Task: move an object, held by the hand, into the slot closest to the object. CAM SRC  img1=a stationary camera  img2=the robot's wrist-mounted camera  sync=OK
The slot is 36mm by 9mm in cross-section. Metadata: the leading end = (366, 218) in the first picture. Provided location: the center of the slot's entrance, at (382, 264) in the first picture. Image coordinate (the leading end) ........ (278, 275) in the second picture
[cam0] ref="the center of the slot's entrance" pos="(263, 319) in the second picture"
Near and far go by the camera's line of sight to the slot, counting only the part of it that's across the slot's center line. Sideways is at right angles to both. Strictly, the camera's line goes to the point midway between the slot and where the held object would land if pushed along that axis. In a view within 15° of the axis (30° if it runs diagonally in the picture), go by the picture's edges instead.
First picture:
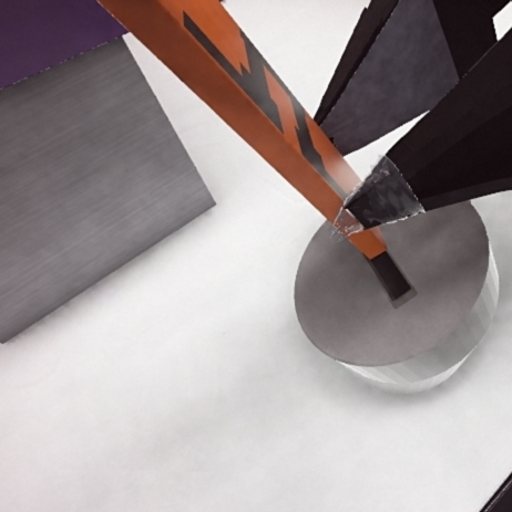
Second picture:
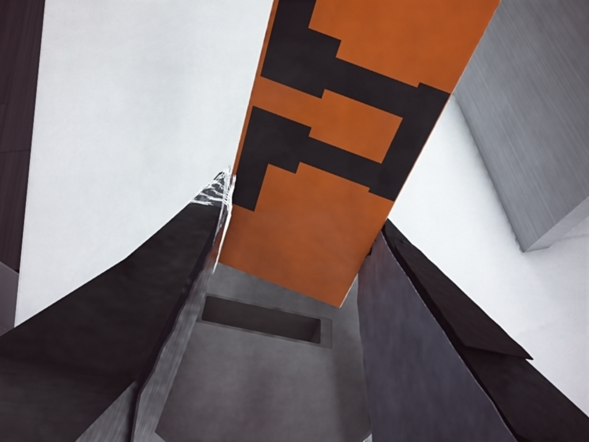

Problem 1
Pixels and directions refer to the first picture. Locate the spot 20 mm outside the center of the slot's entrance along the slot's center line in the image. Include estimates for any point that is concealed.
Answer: (360, 237)
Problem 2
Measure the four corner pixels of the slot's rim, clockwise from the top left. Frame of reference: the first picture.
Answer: (356, 243), (372, 231), (411, 288), (392, 301)
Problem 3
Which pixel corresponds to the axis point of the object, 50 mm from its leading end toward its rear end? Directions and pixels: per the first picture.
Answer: (260, 100)
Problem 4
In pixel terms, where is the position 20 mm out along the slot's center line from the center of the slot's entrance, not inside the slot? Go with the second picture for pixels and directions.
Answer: (279, 278)
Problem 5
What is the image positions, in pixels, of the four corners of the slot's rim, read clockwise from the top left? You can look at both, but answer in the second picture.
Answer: (206, 295), (320, 319), (320, 344), (200, 320)
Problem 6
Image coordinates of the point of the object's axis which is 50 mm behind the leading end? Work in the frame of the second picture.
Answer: (346, 94)
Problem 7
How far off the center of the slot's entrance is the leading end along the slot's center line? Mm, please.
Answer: 28 mm
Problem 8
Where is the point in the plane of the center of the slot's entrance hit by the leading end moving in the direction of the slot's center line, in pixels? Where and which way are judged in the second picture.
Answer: (256, 334)
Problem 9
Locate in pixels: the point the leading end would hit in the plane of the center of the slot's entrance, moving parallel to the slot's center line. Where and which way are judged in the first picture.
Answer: (395, 259)
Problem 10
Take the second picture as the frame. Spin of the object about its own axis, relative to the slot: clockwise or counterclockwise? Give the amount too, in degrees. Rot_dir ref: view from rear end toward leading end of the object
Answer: Clockwise, 11°
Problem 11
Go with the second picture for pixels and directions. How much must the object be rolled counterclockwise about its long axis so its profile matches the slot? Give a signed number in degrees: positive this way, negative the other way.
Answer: 11
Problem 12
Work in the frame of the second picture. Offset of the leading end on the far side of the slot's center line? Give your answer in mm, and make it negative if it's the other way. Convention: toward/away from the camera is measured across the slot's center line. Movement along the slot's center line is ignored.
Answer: -6
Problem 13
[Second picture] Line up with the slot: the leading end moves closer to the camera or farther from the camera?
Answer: Farther
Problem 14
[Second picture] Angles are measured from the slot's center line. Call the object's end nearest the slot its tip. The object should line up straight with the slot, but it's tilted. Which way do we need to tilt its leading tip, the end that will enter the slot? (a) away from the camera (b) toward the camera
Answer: a
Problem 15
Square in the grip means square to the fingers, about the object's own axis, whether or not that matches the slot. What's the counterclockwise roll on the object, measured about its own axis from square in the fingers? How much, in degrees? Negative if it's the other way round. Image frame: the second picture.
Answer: -14
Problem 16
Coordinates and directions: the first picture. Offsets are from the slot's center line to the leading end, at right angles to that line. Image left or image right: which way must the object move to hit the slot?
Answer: Image left
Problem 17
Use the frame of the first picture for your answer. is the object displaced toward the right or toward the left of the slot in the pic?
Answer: toward the right
